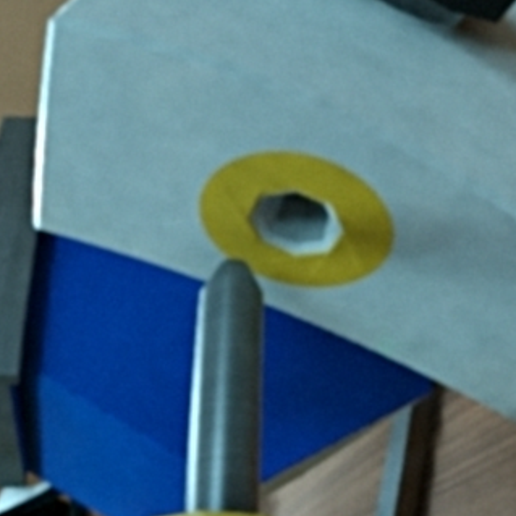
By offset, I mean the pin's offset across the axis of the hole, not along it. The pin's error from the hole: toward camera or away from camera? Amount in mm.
Away from camera, 4 mm.

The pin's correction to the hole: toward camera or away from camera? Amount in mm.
Toward camera, 4 mm.

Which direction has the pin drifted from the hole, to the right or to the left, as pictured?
It has drifted to the left.

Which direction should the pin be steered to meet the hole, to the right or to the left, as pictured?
It should be steered to the right.

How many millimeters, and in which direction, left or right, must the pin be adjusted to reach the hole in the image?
6 mm, right

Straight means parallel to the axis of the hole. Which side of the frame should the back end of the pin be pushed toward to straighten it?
Left

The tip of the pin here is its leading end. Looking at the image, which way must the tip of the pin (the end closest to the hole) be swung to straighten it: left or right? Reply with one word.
right

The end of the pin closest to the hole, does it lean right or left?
It leans left.
